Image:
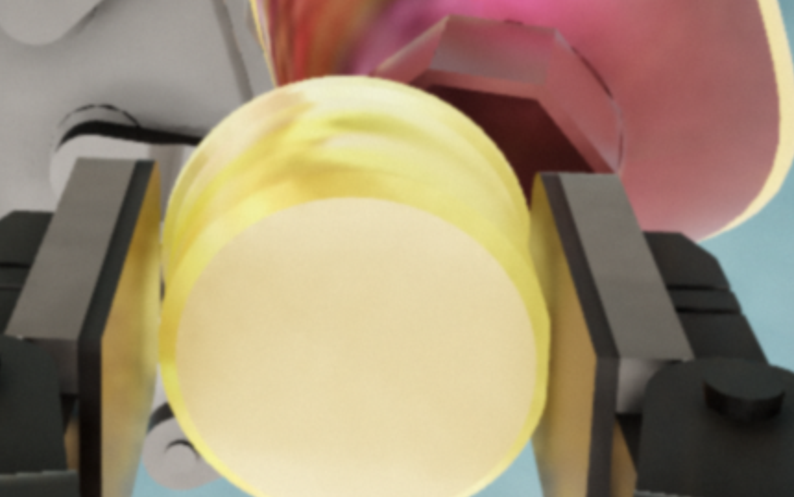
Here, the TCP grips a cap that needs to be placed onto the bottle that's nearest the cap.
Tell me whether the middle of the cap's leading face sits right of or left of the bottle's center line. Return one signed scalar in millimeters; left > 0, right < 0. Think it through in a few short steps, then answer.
Leading end at [347, 246], bottle at [469, 208]
Gap along the axis ≈ 6.4 mm
Pushed straight on, it lands at [357, 219]
Its miss has a component of 102.7 px left
Scale that way ≈ 10.8 px/mm
Offset = 102.7 / 10.8 = 9.5 mm
Final answer: 9.5
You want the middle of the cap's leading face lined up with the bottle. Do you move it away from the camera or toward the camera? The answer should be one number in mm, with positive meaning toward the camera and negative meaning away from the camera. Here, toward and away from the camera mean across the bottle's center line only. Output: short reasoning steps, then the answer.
Leading end at [347, 246], bottle at [469, 208]
Gap along the axis ≈ 6.4 mm
Pushed straight on, it lands at [357, 219]
Its miss has a component of 46.0 px away from the camera
Scale that way ≈ 9.96 px/mm
Offset = 46.0 / 9.96 = 4.6 mm
Final answer: 4.6
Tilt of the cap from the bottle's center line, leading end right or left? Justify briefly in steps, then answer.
Leading end at [347, 246]
20 mm back along its center line: [348, 345]
If it were straight, that would be at [308, 342]
The difference has a component of 39.1 px right
At about 12.51 px/mm, that's 39.1 / 12.51 = 3.1 mm
Its rear end leans asin(3.1 / 20) = 9° that way, so its leading end points left
Final answer: left
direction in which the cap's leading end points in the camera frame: [0.02, -0.25, 0.97]
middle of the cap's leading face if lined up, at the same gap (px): [462, 234]
